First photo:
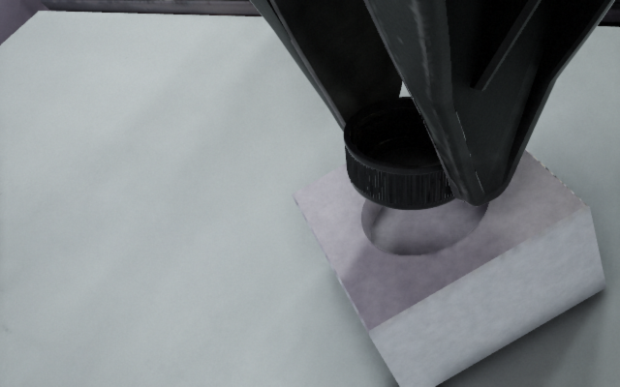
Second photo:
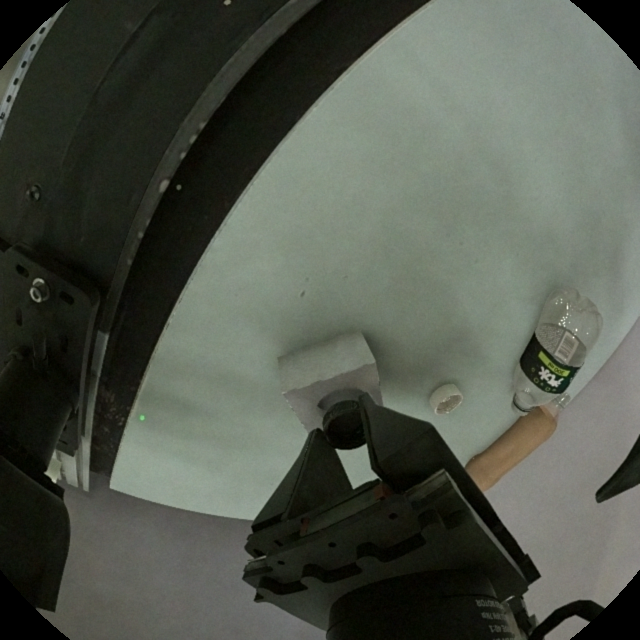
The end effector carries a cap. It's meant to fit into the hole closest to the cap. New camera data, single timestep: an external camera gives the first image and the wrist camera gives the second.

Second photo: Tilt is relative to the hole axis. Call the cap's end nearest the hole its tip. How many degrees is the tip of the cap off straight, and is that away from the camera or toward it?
19°, away from the camera
